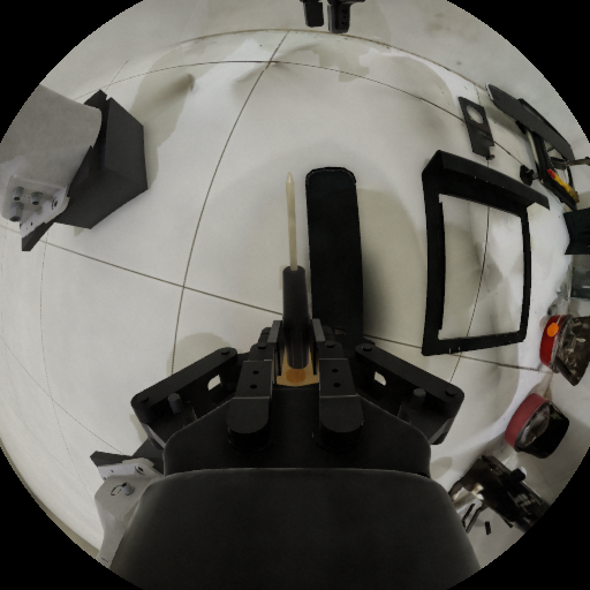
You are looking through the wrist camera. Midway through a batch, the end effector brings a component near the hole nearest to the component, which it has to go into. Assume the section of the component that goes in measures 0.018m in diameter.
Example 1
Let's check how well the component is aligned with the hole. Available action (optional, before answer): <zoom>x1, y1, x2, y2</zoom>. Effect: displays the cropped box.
<zoom>230, 270, 380, 420</zoom>
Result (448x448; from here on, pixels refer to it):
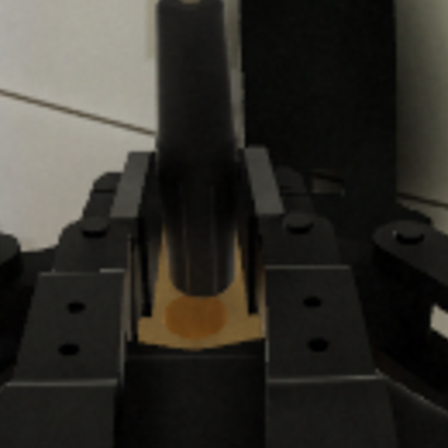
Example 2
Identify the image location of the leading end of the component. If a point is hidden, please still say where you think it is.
(202, 278)
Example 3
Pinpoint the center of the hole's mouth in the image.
(195, 315)
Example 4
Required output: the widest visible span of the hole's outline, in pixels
65
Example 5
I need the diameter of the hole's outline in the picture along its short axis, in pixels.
46
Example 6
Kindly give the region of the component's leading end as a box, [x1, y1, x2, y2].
[171, 255, 232, 302]
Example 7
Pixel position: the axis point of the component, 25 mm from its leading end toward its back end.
(199, 212)
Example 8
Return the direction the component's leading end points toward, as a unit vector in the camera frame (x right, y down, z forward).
[0.04, 0.83, 0.55]
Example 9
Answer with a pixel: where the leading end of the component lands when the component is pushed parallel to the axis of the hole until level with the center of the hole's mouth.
(204, 331)
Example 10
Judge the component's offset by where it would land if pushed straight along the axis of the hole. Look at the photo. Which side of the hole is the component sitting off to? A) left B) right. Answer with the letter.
B
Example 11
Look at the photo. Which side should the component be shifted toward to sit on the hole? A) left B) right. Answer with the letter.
A
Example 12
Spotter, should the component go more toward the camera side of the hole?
No
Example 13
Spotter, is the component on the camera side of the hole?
Yes
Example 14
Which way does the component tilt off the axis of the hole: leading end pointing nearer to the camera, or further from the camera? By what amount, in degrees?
8 deg further
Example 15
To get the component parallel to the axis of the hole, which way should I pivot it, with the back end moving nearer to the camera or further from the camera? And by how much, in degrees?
8 deg further
